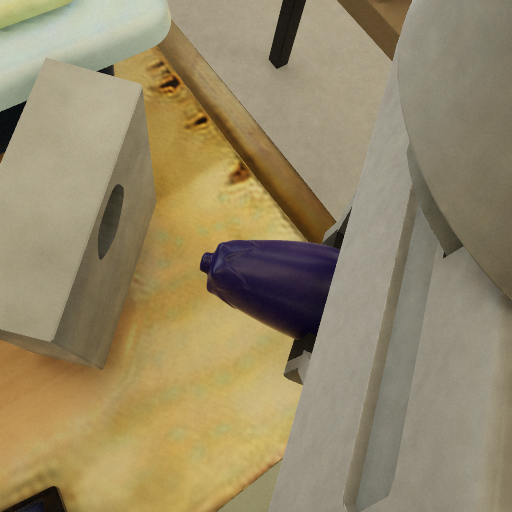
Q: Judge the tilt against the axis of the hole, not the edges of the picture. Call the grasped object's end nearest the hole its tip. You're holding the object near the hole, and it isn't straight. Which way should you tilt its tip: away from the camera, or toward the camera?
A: away
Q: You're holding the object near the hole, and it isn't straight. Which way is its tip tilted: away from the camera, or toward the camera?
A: toward
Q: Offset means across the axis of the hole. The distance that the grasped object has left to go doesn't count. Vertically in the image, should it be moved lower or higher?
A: Higher
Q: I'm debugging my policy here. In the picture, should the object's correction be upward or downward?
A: Upward
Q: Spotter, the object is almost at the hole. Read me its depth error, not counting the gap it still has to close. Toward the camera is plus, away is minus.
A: -10.7 mm
